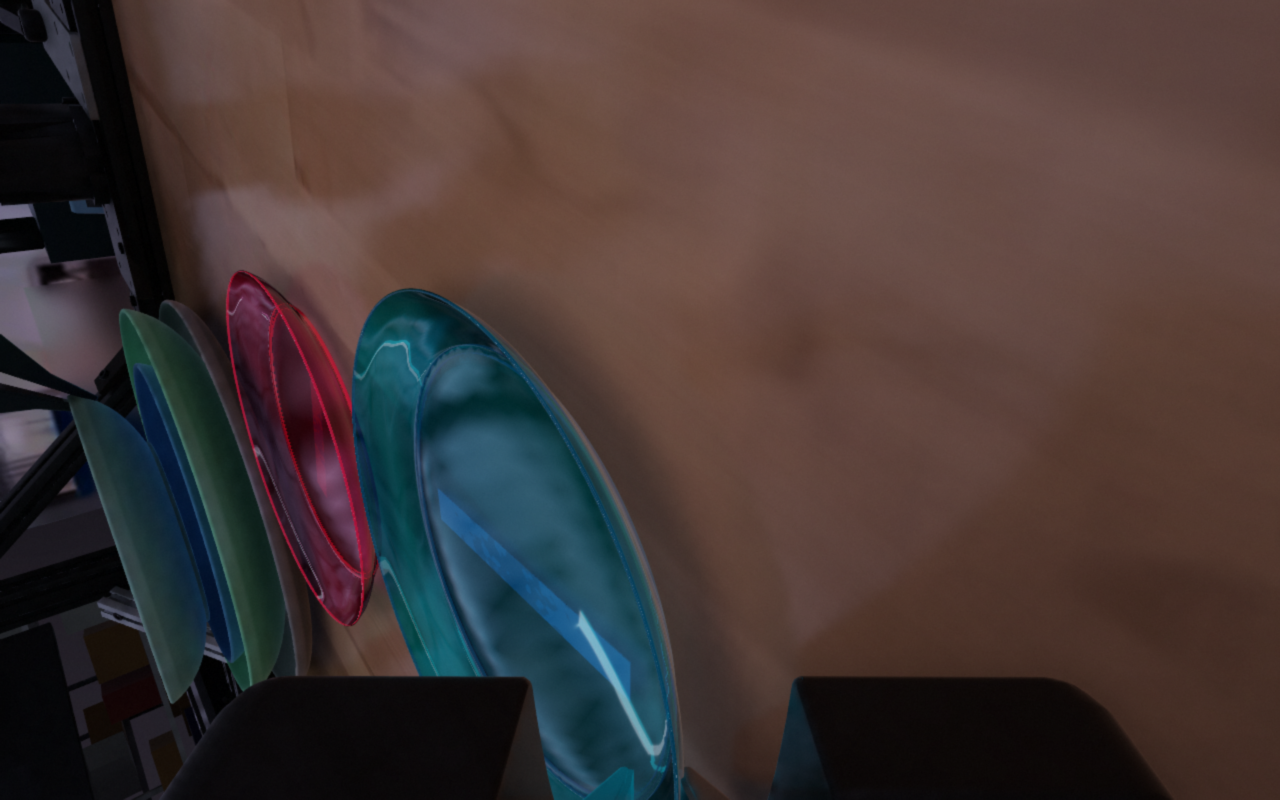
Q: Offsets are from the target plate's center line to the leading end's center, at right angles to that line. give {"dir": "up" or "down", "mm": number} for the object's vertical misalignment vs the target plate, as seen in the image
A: {"dir": "down", "mm": 10.1}
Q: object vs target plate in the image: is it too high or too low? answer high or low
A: low
